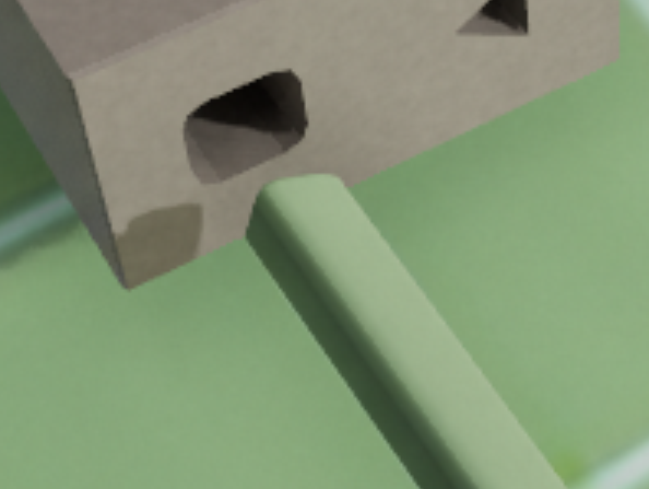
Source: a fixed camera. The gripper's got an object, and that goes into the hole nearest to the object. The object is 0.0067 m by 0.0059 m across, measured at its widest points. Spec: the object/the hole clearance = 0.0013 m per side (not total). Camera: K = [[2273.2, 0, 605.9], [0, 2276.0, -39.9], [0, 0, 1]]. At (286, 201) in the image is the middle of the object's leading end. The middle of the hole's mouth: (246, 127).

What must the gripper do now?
Roll the object 23 deg anticlockwise, as seen from its tail end. Then slide it straight in.
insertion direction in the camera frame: [-0.53, -0.57, 0.62]
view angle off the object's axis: 50 deg
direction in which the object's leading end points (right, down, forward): [-0.54, -0.56, 0.63]
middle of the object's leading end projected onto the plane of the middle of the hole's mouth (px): (237, 133)
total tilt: 1 deg
